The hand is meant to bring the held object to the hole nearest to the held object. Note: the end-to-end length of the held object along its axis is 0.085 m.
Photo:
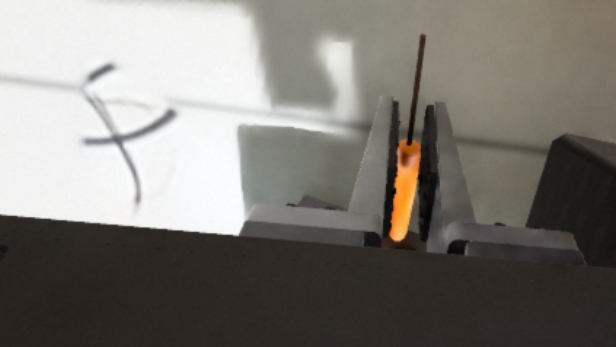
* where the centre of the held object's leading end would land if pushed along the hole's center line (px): [396, 238]
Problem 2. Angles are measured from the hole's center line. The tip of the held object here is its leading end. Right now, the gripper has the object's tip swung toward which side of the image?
Right
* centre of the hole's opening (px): [405, 256]
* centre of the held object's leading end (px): [397, 236]
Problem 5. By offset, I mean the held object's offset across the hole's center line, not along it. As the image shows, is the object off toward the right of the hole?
No
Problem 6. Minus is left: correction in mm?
5.3 mm
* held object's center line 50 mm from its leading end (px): [410, 135]
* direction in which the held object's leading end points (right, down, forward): [-0.10, 0.68, 0.72]
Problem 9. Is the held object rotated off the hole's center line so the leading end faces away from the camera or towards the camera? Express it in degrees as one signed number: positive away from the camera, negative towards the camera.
-1
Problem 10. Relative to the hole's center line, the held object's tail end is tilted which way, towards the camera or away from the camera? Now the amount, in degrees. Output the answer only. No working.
away, 1°
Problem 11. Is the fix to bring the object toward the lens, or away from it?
Toward the lens, 7.8 mm.
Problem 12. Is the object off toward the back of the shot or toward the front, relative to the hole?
Toward the back
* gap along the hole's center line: 1.4 mm
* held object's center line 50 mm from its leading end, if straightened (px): [421, 139]
